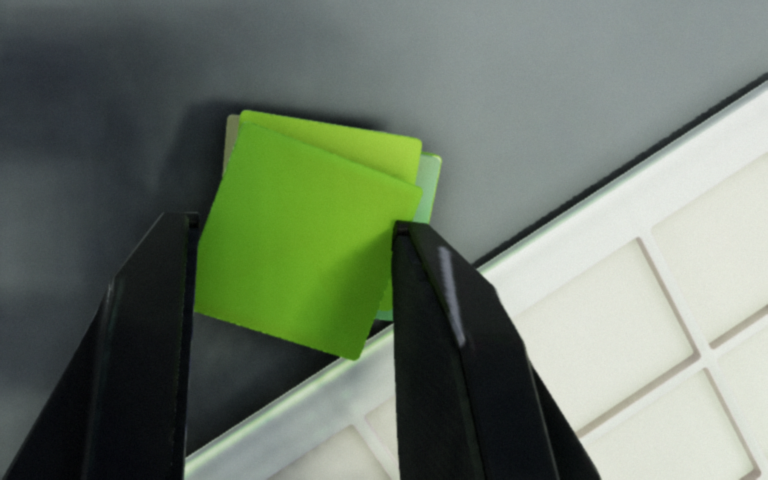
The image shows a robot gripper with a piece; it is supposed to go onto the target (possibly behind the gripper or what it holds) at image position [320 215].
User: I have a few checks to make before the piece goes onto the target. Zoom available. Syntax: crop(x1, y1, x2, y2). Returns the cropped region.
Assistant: crop(40, 0, 470, 430)
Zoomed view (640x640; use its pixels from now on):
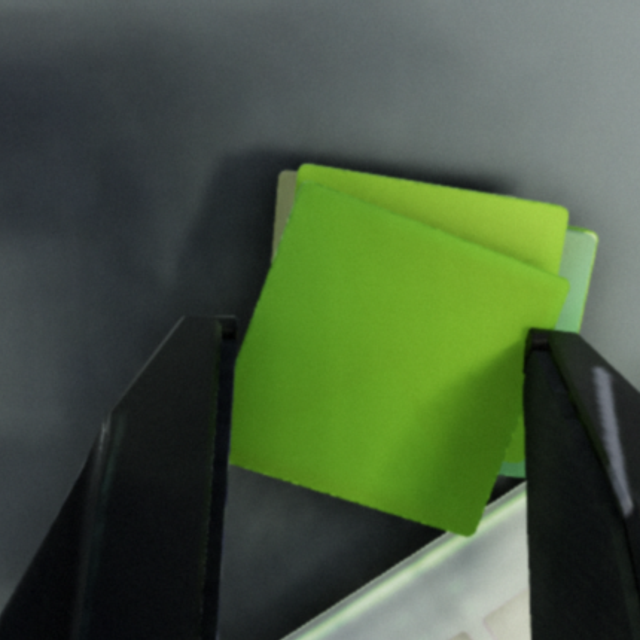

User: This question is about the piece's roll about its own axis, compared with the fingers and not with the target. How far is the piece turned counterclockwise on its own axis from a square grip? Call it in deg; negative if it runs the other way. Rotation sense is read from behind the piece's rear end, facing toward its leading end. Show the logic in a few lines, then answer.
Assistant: Across its leading end, its midline runs from (339, 489) to (437, 229)
Square in the fingers, that would run from (375, 496) to (401, 220)
So it's rolled about 15° clockwise
Answer: -15

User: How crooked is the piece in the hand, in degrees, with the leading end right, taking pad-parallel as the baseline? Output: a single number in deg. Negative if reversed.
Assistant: 0

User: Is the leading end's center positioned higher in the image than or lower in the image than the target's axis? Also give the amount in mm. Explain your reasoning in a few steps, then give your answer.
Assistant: Leading end at (388, 360), target at (416, 321)
Gap along the axis ≈ 4.1 mm
Pushed straight on, it lands at (384, 351)
Its miss has a component of 29.5 px down in the image
Scale that way ≈ 9.95 px/mm
Offset = 29.5 / 9.95 = 3.0 mm
Answer: 3.0 mm lower

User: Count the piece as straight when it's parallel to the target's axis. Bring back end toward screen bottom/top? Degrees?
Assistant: Toward screen bottom, 3°

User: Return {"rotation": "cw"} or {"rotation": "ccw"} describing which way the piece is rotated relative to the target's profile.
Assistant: {"rotation": "cw"}

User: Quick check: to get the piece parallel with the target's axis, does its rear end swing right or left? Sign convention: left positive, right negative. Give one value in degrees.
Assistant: +2

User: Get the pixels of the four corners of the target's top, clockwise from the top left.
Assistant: (297, 162), (571, 206), (525, 465), (261, 436)

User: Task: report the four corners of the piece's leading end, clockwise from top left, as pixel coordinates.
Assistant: (302, 177), (564, 277), (467, 529), (204, 447)

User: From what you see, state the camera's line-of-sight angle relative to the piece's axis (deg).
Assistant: 12

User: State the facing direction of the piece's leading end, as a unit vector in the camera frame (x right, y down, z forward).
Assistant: [-0.22, -0.16, 0.96]

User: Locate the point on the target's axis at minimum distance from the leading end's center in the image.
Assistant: (421, 328)

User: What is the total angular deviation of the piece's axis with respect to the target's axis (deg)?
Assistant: 3
